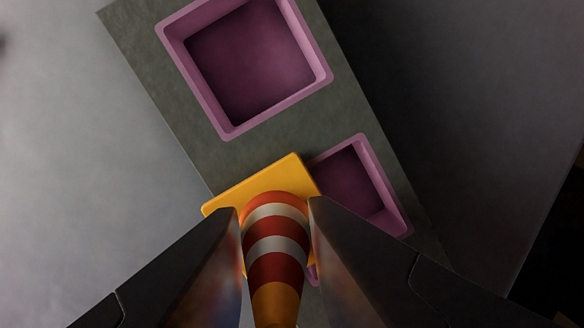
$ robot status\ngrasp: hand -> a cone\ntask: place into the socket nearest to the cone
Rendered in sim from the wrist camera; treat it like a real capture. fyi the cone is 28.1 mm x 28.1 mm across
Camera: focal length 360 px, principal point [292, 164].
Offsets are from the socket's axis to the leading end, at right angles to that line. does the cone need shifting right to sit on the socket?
yes

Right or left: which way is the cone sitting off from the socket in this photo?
left
